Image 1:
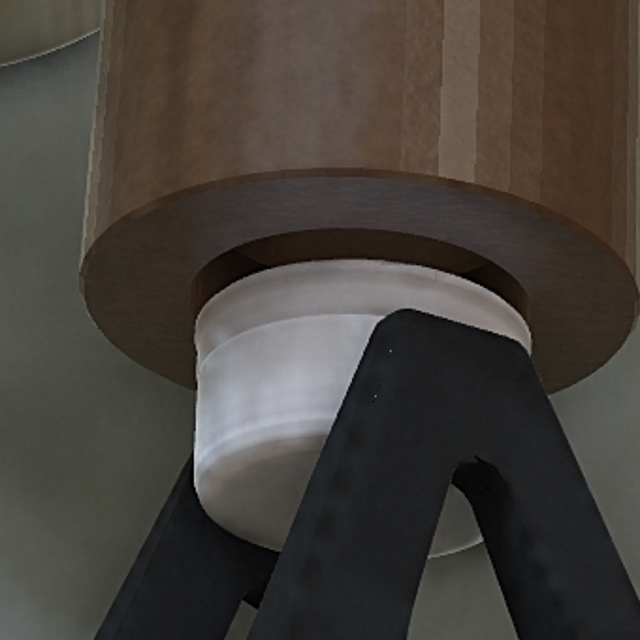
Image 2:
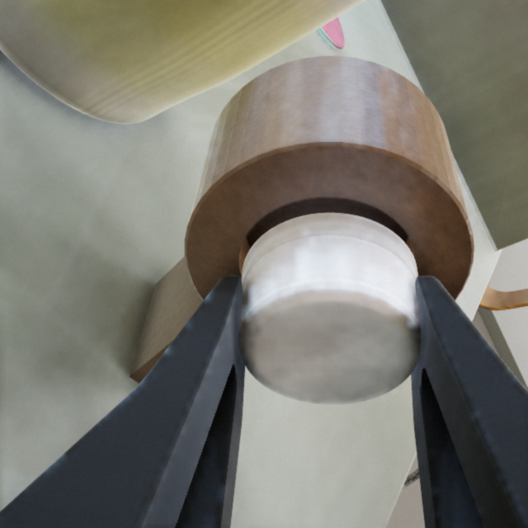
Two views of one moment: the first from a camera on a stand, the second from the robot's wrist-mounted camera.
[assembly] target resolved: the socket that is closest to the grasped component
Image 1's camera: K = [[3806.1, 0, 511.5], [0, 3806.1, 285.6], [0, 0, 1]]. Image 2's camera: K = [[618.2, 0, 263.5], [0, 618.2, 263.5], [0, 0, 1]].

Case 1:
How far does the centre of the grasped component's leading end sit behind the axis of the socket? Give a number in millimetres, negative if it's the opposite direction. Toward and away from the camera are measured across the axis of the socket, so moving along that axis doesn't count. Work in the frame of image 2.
0
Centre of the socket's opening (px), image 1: [359, 307]
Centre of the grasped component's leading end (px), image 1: [363, 334]
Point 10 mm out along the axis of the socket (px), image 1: [354, 403]
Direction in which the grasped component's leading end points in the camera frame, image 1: [0.03, -0.89, 0.45]
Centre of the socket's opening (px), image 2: [325, 267]
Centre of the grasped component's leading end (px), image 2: [328, 279]
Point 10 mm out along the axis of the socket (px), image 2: [325, 306]
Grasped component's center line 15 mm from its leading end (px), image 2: [329, 343]
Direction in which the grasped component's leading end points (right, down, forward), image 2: [0.07, -0.68, 0.73]
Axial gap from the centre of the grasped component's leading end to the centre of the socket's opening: 3 mm
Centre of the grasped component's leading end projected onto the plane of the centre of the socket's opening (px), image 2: [328, 268]
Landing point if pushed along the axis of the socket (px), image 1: [365, 306]
